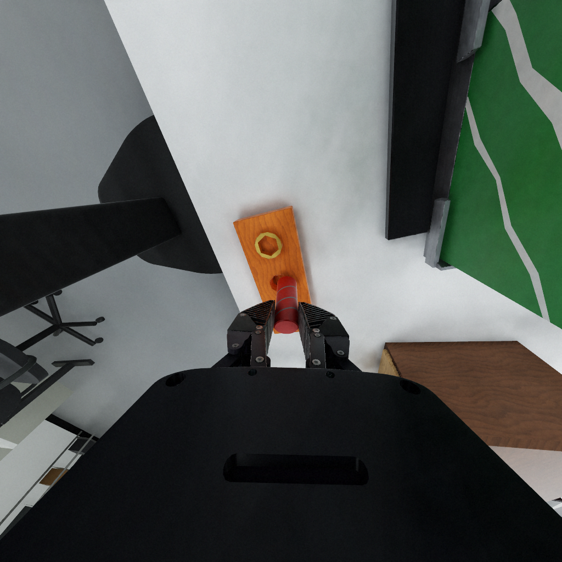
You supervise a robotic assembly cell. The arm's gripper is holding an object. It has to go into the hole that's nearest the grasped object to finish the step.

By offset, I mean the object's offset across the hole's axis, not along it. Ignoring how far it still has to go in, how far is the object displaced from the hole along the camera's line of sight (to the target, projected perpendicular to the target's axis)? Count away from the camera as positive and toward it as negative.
-6.0 mm

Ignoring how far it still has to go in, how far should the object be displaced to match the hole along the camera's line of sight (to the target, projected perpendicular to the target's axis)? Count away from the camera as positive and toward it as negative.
+6.0 mm

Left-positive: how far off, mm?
-7.9 mm

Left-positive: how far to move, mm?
7.9 mm

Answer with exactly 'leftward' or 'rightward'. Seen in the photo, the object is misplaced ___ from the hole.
rightward

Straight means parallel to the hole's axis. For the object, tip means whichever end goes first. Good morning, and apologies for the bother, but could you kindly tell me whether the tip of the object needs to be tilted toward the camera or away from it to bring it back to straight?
Away

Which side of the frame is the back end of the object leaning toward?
Right
